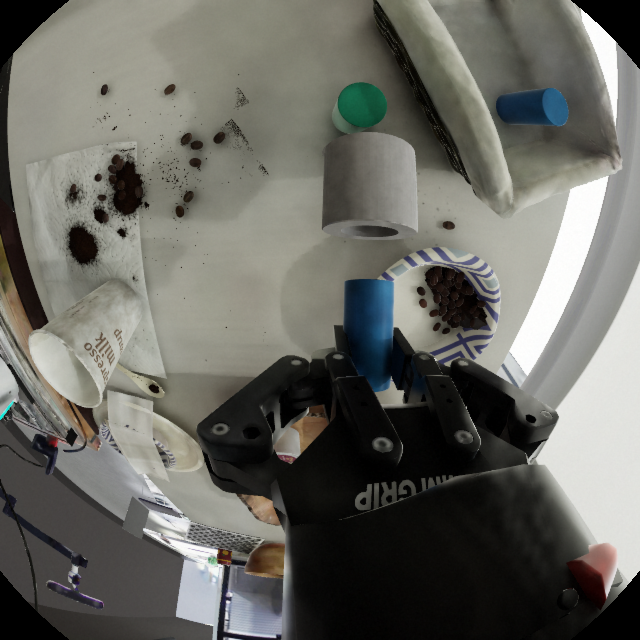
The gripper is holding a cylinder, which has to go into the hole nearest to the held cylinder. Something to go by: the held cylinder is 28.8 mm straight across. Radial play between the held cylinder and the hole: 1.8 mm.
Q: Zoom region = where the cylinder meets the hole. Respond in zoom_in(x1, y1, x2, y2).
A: zoom_in(230, 210, 490, 470)
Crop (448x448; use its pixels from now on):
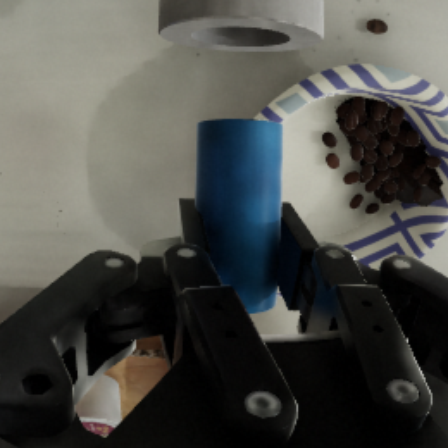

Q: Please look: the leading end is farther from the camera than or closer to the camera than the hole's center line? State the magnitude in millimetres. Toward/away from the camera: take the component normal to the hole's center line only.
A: Unclear from this view: probably between 5 mm closer and 8 mm farther. A closer look or another angle would help.

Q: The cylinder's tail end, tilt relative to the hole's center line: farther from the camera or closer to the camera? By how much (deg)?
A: 5° closer

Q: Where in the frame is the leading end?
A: x=239, y=123

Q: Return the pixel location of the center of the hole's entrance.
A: x=240, y=37

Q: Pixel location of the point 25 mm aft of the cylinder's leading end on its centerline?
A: x=238, y=199

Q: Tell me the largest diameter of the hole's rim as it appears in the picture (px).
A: 99

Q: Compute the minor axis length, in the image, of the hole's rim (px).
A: 20

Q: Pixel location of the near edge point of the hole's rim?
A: x=240, y=26

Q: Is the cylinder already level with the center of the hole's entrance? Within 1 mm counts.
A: no

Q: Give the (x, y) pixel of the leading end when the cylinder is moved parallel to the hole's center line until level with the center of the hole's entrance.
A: x=242, y=39

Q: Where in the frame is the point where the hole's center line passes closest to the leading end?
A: x=238, y=123

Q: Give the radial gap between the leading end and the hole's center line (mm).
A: 3
